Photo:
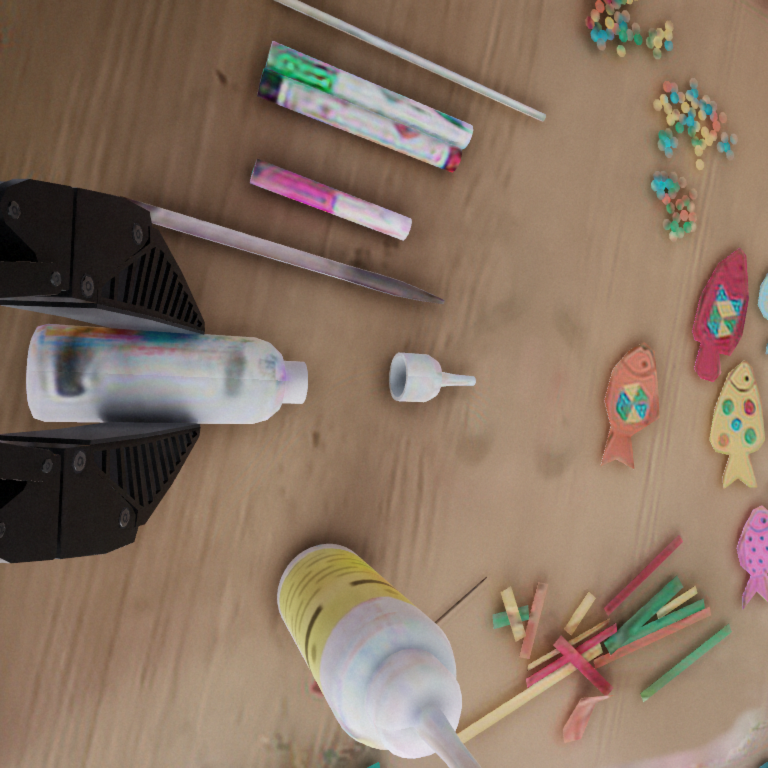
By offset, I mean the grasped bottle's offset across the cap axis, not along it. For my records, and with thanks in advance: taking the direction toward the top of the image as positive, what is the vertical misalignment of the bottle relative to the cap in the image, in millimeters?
-4 mm

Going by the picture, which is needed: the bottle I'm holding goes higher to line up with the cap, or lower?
higher

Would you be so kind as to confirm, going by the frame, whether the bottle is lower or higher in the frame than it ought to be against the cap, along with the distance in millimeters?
Lower, 4 mm

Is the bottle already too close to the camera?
Yes

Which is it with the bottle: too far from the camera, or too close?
Too close to the camera, 8 mm.
